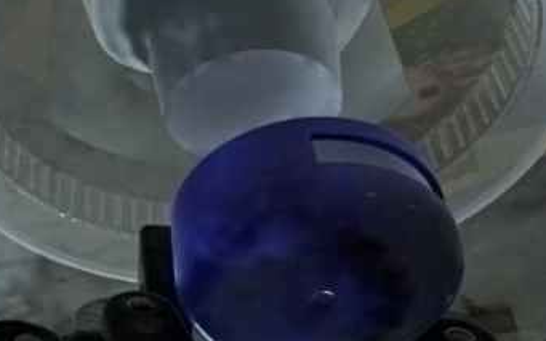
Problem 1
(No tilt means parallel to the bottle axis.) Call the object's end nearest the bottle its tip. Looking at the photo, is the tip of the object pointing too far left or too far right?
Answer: It's pointing too far left.
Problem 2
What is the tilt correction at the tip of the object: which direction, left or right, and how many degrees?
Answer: Right, 2°
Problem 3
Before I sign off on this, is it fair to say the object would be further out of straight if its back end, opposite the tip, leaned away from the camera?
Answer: No
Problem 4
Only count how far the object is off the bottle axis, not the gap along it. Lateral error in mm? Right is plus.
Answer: 5.0 mm
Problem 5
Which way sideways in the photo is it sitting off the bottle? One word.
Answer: right
